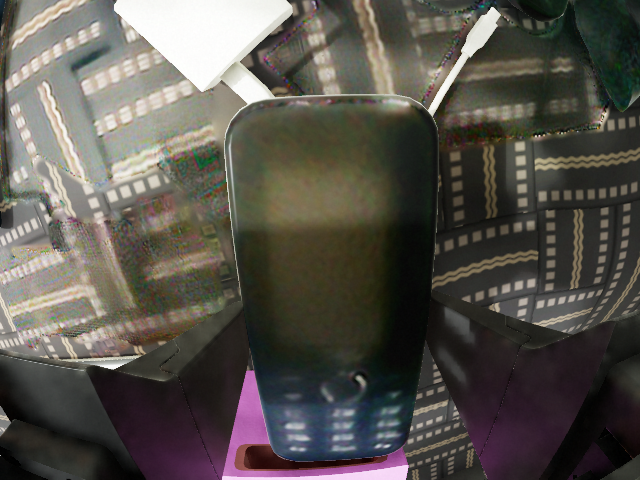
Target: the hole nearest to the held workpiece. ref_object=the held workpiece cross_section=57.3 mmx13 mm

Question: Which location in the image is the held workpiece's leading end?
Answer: (339,451)
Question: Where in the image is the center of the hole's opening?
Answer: (310,455)
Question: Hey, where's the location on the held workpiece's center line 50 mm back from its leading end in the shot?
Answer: (338,367)
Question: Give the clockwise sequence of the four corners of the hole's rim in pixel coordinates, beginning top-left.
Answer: (246,445), (374,437), (379,461), (242,468)
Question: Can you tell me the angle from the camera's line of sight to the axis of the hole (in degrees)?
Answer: 37°
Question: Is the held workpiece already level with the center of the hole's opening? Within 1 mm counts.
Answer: Yes
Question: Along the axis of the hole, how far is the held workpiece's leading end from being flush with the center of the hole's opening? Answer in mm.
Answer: 0.6 mm
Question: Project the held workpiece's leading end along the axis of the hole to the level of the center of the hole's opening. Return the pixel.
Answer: (339,452)
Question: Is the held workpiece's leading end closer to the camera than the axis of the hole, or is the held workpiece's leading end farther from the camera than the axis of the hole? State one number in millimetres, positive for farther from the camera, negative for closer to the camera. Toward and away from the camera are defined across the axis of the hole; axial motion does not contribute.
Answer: 0.7
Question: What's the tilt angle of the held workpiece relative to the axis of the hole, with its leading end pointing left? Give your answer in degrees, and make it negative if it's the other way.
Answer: 1
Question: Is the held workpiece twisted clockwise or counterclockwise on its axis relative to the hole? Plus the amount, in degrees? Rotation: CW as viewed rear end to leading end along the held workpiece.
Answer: Clockwise, 1°
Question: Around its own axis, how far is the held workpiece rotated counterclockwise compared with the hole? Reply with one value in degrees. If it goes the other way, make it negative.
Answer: -1
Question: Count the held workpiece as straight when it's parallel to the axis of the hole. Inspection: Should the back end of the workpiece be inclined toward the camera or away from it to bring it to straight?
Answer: The back end should be inclined 2° away from the camera.
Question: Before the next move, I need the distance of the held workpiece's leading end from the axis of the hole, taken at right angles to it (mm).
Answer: 12.8 mm
